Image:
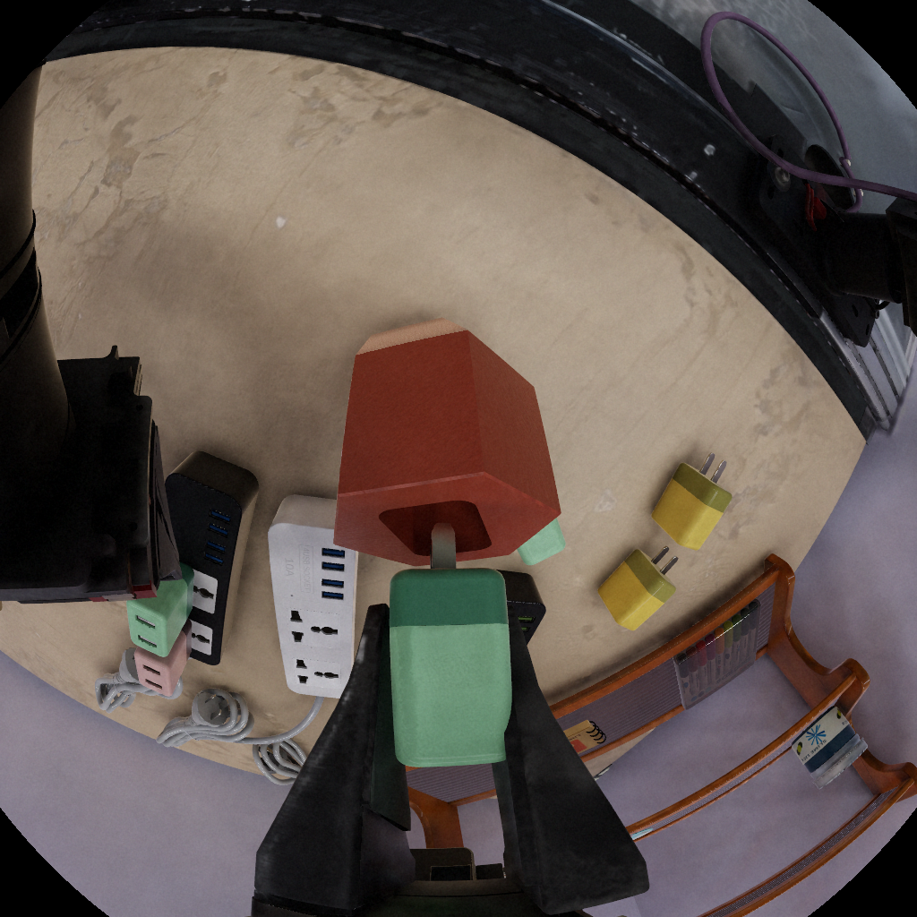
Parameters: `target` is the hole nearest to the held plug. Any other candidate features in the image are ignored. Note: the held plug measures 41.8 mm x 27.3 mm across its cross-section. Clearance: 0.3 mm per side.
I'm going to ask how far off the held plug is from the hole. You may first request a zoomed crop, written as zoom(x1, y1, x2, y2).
zoom(270, 400, 770, 900)
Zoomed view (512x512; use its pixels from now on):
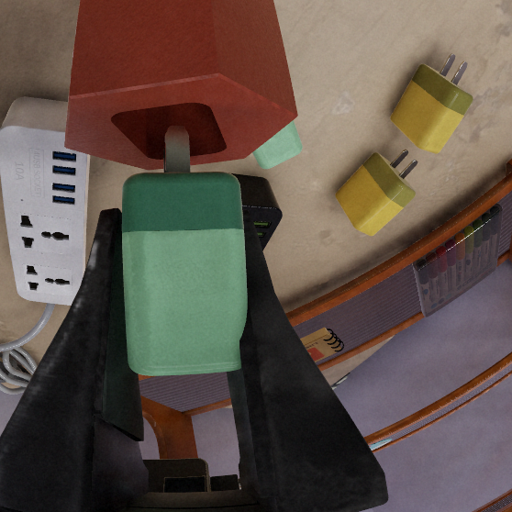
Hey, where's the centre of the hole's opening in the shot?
(174, 135)
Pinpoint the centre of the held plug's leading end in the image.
(175, 134)
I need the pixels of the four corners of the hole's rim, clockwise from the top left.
(103, 114), (207, 99), (229, 151), (151, 161)
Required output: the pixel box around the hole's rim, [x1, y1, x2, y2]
[103, 99, 229, 161]
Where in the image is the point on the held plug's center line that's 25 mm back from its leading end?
(178, 222)
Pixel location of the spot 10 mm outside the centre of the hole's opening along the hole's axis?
(175, 167)
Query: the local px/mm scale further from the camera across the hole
1.2
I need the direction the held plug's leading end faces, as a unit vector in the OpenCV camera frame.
[-0.05, -0.86, 0.52]
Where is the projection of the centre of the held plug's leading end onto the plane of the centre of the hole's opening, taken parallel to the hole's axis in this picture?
(174, 125)
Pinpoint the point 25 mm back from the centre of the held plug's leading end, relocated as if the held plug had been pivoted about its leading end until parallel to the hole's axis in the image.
(179, 222)
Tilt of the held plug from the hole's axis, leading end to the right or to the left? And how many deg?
Right, 1 degree
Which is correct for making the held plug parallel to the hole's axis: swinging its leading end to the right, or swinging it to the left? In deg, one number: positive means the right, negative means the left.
-1
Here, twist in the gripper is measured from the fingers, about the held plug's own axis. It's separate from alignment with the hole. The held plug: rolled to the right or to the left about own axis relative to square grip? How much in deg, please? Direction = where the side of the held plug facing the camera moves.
Right, 7 degrees
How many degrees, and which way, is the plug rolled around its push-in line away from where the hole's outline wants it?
18° clockwise.
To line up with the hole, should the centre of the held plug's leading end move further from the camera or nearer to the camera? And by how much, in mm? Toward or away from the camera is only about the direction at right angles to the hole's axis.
Further, 8 mm
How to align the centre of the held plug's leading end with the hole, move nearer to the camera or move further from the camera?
Further
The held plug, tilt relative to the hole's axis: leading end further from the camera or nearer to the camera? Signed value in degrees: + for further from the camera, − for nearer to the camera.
-1
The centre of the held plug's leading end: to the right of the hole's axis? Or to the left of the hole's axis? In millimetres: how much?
0 mm
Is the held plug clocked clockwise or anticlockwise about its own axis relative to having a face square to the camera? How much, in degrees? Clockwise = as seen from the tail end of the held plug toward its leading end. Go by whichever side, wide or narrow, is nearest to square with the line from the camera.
Clockwise, 4 degrees
